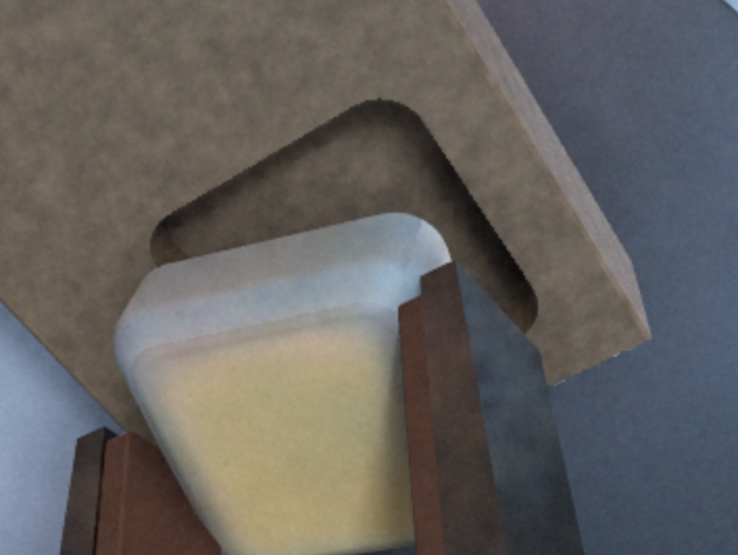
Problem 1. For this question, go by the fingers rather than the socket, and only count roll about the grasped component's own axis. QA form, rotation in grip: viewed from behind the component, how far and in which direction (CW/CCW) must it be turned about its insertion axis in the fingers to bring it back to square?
14° CCW
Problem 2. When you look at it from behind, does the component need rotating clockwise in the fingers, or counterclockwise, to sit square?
counterclockwise
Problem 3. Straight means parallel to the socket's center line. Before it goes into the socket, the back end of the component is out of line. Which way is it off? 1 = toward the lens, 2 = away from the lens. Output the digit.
1
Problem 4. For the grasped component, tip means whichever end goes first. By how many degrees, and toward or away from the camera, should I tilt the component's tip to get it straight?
2 degrees, toward the camera.
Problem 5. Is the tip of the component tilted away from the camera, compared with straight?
Yes
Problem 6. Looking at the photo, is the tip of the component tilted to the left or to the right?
To the right.
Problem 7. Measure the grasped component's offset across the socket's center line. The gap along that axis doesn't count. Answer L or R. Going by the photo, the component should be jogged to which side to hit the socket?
R
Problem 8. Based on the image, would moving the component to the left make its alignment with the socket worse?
Yes
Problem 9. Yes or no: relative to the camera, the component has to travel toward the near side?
Yes
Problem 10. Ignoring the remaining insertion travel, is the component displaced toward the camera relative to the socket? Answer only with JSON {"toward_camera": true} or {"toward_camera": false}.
{"toward_camera": false}
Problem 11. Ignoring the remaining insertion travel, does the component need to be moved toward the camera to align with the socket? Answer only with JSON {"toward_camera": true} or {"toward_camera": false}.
{"toward_camera": true}
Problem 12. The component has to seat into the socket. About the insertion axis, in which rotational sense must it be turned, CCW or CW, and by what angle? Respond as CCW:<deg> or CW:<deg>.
CCW:14
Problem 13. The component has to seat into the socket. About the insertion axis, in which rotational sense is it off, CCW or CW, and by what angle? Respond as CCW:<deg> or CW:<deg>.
CW:14
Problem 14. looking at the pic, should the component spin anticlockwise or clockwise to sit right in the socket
anticlockwise
